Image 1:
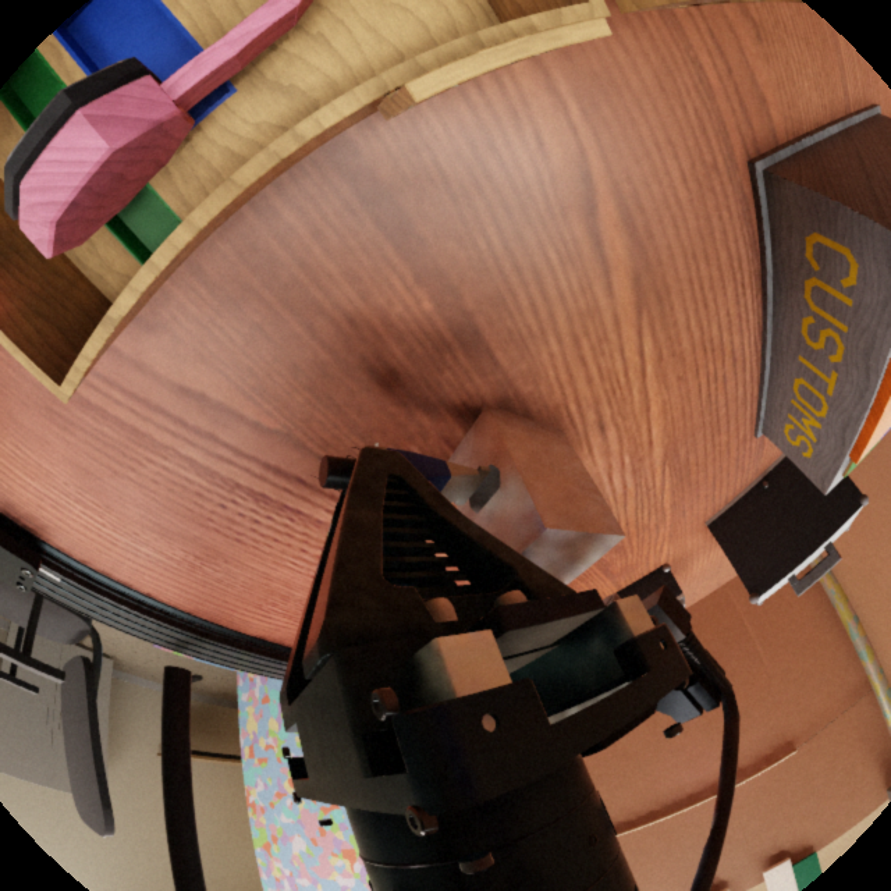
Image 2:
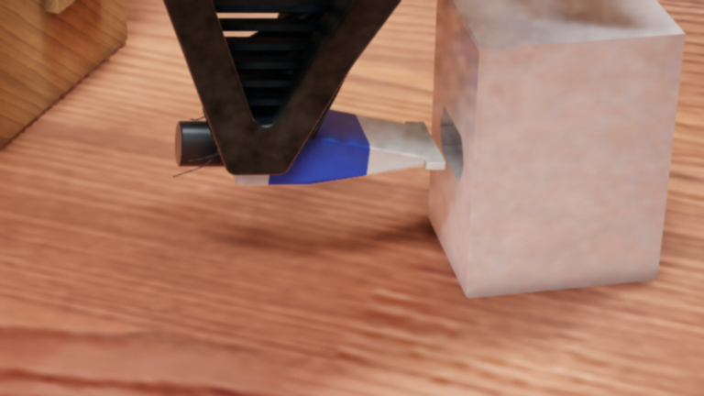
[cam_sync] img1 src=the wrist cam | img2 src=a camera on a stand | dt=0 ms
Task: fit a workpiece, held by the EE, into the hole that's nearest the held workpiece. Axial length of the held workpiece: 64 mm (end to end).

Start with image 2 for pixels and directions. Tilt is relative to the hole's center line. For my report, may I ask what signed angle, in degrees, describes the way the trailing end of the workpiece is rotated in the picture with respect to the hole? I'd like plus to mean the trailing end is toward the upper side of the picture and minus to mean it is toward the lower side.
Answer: +5°
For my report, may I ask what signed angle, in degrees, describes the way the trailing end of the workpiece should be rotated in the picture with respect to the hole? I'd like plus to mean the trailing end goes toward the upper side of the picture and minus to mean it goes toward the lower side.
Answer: -5°
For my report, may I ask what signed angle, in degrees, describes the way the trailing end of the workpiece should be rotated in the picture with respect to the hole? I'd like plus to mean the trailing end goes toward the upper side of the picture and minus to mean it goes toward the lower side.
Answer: -5°
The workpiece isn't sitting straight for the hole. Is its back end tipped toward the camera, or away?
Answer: Toward
